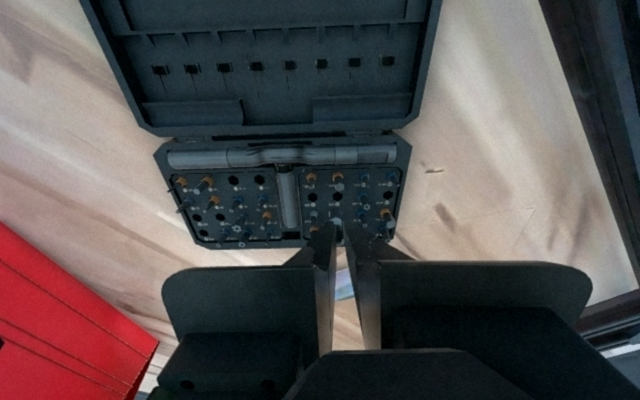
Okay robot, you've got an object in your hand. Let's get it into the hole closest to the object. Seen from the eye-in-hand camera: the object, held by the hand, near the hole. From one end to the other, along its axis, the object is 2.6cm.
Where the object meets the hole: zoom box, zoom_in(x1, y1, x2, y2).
zoom_in(290, 160, 390, 260)
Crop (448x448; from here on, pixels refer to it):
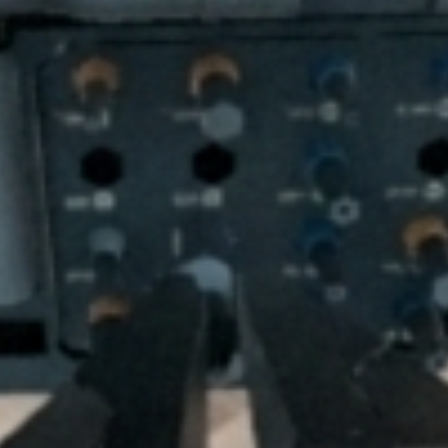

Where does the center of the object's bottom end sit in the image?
(199, 229)

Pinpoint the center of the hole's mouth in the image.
(213, 164)

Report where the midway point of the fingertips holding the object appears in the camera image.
(210, 323)

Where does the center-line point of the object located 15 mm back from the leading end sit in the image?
(209, 306)

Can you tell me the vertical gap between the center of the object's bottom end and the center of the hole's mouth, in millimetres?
24.6

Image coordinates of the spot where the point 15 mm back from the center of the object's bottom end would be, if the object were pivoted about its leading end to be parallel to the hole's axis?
(207, 300)

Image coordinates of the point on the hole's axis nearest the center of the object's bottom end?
(227, 254)

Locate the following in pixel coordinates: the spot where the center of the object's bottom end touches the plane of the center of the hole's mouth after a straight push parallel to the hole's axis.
(189, 142)

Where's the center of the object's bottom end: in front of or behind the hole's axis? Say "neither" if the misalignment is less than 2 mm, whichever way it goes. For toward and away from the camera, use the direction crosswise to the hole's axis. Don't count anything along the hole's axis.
in front

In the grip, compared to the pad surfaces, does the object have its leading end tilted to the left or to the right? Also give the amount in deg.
1° left

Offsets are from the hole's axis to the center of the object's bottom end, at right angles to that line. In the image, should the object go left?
No

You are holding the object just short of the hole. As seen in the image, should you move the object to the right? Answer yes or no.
Yes
